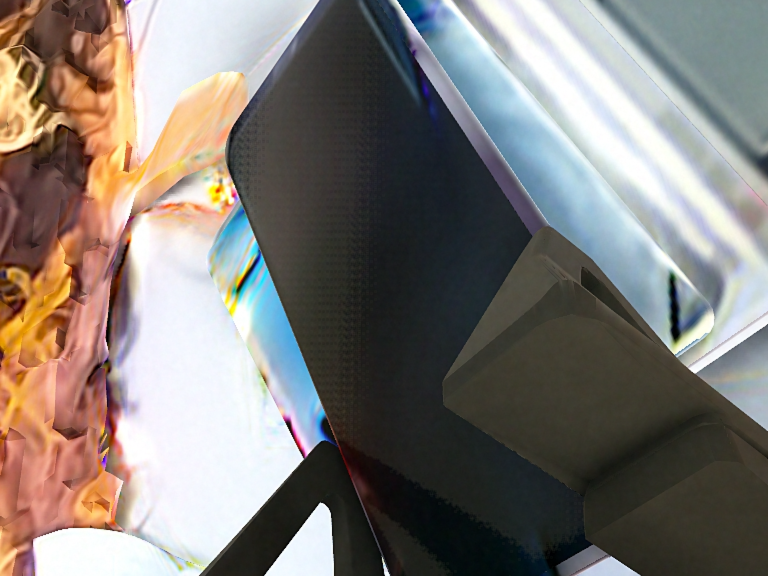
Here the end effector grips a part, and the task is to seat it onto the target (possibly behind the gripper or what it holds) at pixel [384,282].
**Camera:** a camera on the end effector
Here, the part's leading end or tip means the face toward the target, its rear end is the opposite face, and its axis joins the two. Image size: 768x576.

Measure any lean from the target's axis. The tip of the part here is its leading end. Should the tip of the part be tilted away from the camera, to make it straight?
Yes
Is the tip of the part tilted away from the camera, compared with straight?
No
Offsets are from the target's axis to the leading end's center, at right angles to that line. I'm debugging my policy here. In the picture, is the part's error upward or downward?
Upward
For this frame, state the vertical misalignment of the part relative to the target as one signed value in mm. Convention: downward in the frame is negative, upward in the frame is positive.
+5.2 mm
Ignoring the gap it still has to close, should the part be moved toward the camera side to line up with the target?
No
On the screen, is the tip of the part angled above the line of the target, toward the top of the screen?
No
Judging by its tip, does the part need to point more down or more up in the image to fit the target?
up
